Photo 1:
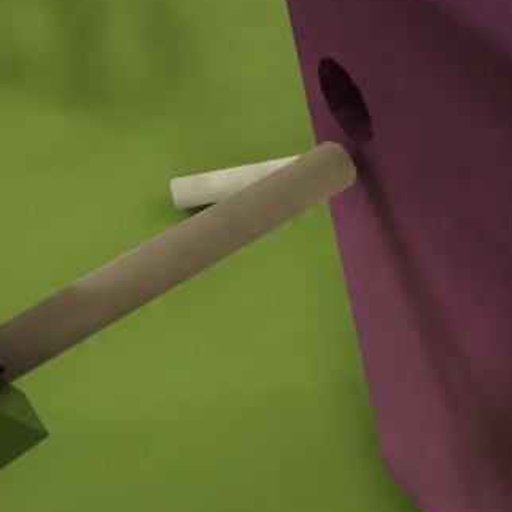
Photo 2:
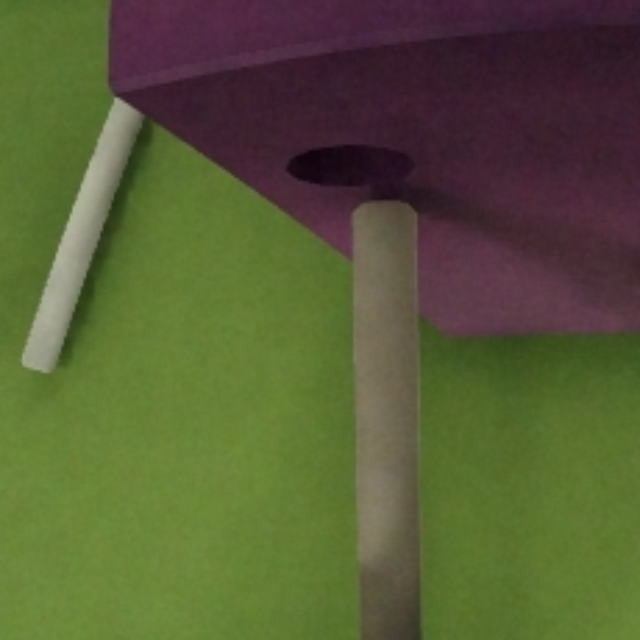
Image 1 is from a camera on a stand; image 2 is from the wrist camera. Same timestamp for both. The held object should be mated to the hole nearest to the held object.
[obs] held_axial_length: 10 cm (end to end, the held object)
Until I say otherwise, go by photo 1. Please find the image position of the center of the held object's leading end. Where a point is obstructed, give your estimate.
(345, 159)

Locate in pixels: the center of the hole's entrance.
(345, 102)

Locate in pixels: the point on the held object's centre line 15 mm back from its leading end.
(185, 251)

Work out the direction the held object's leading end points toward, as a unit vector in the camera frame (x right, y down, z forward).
[0.78, -0.50, 0.38]

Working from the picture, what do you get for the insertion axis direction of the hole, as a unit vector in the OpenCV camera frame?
[0.77, -0.45, 0.45]

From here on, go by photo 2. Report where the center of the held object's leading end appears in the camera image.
(384, 205)

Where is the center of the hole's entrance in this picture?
(350, 166)

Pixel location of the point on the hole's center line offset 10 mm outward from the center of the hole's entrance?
(353, 318)

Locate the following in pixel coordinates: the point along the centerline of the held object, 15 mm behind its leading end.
(387, 425)

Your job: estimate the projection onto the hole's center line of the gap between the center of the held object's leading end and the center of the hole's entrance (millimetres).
1.2

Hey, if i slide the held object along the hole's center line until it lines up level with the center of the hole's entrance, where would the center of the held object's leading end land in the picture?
(383, 188)

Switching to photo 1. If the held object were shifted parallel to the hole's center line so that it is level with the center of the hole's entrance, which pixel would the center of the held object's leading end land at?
(357, 153)

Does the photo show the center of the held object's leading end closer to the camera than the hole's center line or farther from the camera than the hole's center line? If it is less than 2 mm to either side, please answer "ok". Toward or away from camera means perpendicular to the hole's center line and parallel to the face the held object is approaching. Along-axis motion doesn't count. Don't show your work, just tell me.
Farther

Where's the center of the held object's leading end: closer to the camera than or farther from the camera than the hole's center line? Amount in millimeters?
2.9 mm farther

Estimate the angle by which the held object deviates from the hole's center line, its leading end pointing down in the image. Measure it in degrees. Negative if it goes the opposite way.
-3

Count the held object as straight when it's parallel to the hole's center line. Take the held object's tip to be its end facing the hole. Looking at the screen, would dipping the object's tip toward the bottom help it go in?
Yes

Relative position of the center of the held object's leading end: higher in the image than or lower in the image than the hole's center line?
Lower

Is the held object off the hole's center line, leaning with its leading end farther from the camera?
No

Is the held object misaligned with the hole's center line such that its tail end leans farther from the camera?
Yes

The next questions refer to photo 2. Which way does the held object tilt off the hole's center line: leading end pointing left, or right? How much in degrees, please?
0 deg
